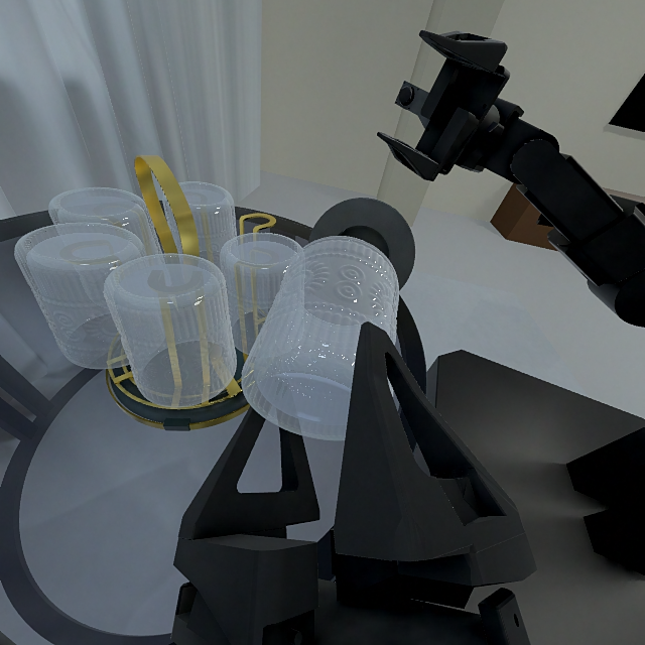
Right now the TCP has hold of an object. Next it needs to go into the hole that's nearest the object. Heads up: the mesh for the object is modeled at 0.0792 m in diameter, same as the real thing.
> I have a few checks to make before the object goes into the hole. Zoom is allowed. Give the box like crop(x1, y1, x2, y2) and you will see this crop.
crop(230, 40, 570, 380)
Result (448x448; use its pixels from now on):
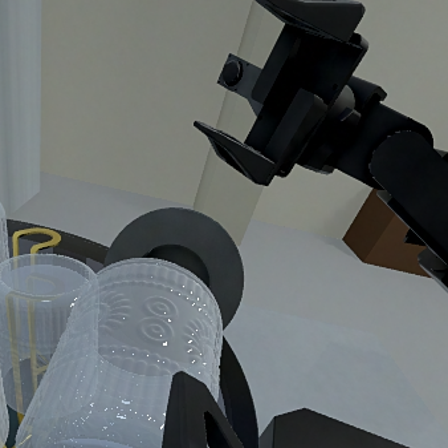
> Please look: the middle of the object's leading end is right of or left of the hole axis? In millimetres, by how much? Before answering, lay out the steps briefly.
Leading end at (146, 326), hole at (169, 286)
Gap along the axis ≈ 190.6 mm
Pushed straight in, it lands at (180, 274)
Its miss has a component of 10.2 px right
Scale that way ≈ 0.96 px/mm
Offset = 10.2 / 0.96 = 10.6 mm
Answer: right, 10.6 mm
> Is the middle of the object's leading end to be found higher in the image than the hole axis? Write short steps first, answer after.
Leading end at (146, 326), hole at (169, 286)
Gap along the axis ≈ 190.6 mm
Pushed straight in, it lands at (180, 274)
Its miss has a component of 11.5 px up in the image
Scale that way ≈ 0.99 px/mm
Offset = 11.5 / 0.99 = 11.6 mm
Answer: yes
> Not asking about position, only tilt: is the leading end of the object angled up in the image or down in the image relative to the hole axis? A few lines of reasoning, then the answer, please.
Leading end at (146, 326)
50 mm back along its center line: (130, 392)
If it were straight, that would be at (124, 359)
The difference has a component of 35.1 px down in the image
At about 2.13 px/mm, that's 35.1 / 2.13 = 16.5 mm
Its rear end leans asin(16.5 / 50) = 19° that way, so its leading end points up in the image
Answer: up
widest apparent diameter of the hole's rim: 80 px
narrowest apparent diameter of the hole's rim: 78 px
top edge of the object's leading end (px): (145, 256)
